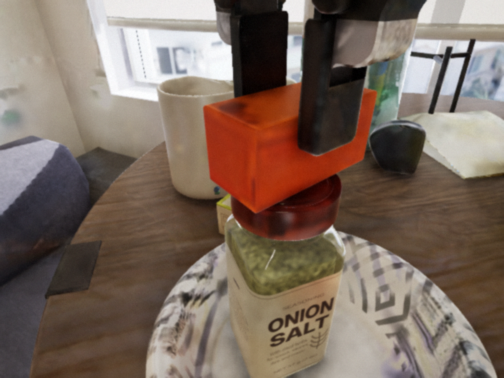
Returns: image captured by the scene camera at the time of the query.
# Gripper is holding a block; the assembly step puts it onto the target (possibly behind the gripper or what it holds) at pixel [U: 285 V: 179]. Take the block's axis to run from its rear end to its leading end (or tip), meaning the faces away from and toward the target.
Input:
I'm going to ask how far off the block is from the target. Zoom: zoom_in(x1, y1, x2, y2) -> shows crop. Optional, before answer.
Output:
zoom_in(180, 70, 380, 270)
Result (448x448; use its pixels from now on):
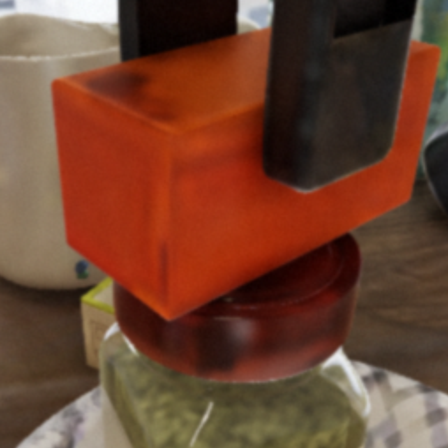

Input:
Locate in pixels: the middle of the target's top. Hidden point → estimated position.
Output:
(234, 244)

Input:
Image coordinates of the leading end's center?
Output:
(246, 223)

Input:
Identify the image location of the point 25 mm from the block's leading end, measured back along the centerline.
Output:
(255, 87)

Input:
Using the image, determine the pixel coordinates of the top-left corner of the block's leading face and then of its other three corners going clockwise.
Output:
(64, 245), (298, 154), (411, 202), (168, 325)

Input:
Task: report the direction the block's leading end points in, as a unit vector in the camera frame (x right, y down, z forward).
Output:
[0.01, 0.84, 0.55]

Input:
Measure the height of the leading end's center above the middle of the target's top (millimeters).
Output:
1 mm

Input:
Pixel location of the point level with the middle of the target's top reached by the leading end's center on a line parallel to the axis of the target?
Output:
(245, 229)

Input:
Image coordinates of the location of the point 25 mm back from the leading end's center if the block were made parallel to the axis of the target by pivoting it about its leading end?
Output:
(255, 86)

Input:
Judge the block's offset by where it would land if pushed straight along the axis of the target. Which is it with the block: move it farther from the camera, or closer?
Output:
Move it closer to the camera, 6 mm.

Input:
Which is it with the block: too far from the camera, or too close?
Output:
Too far from the camera, 6 mm.

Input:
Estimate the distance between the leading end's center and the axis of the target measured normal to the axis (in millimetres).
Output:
6 mm
